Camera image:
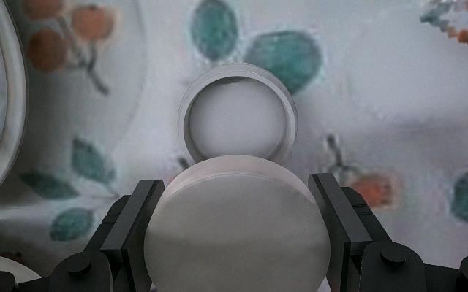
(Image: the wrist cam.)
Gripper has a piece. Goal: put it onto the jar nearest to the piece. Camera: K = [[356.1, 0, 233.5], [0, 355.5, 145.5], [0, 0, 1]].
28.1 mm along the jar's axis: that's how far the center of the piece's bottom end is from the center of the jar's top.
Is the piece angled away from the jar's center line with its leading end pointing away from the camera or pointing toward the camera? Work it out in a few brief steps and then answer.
Leading end at (237, 232)
10 mm back along its center line: (236, 253)
If it were straight, that would be at (236, 249)
The difference has a component of 3.7 px away from the camera
At about 3.26 px/mm, that's 3.7 / 3.26 = 1.1 mm
Its rear end leans asin(1.1 / 10) = 6° that way, so its leading end points toward the camera
Answer: toward
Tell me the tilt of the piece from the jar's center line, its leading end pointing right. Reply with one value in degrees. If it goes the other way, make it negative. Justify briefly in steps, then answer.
Leading end at (237, 232)
10 mm back along its center line: (236, 253)
If it were straight, that would be at (236, 249)
The difference has a component of 0.3 px right
At about 3.61 px/mm, that's 0.3 / 3.61 = 0.1 mm
Its rear end leans asin(0.1 / 10) = 1° that way, so its leading end points left
Answer: -1
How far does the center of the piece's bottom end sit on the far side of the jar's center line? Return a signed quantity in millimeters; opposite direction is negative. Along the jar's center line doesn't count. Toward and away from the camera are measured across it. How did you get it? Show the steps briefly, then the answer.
Leading end at (237, 232), jar at (236, 130)
Gap along the axis ≈ 28.1 mm
Pushed straight on, it lands at (238, 197)
Its miss has a component of 67.0 px away from the camera
Scale that way ≈ 2.58 px/mm
Offset = 67.0 / 2.58 = 26.0 mm
Answer: +26.0
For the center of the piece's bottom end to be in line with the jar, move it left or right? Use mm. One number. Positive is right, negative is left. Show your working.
Leading end at (237, 232), jar at (236, 130)
Gap along the axis ≈ 28.1 mm
Pushed straight on, it lands at (238, 197)
Its miss has a component of 3.8 px right
Scale that way ≈ 2.69 px/mm
Offset = 3.8 / 2.69 = 1.4 mm
Answer: -1.4
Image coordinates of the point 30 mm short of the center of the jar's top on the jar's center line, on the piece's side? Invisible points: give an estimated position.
(235, 151)
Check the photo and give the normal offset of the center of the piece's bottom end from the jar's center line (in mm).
26.0 mm
